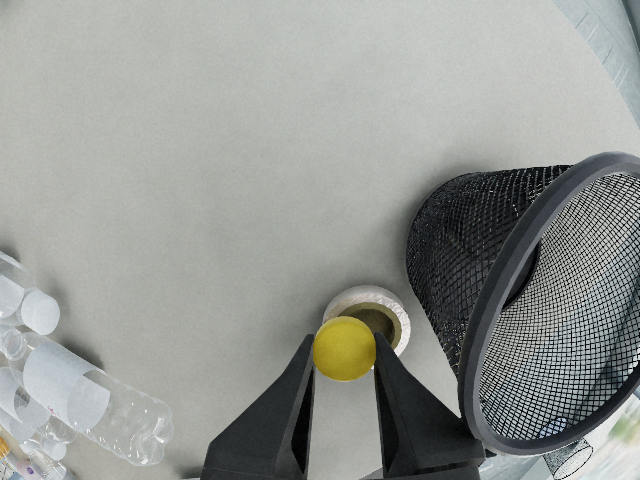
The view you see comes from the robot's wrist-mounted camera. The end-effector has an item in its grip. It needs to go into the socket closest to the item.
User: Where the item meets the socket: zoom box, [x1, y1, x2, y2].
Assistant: [260, 260, 420, 420]
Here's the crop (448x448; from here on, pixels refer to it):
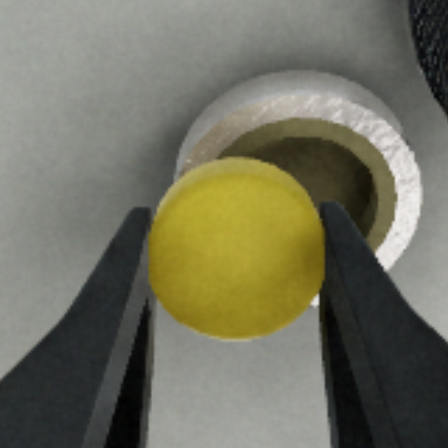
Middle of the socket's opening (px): (298, 208)
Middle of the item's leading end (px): (236, 239)
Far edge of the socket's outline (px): (301, 274)
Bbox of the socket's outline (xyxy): [217, 136, 378, 274]
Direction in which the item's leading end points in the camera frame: [0.07, 0.06, 1.00]
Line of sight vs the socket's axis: 29.9°
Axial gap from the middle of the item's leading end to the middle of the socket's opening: 14 mm
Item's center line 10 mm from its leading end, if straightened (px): (236, 271)
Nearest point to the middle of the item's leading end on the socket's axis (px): (303, 247)
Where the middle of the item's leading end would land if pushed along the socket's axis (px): (236, 200)
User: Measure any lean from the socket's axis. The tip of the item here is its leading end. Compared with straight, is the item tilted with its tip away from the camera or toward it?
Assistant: It's tilted with its tip away from the camera.
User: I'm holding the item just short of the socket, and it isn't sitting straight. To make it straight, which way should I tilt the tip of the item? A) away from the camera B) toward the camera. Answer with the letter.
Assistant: B
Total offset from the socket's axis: 12 mm
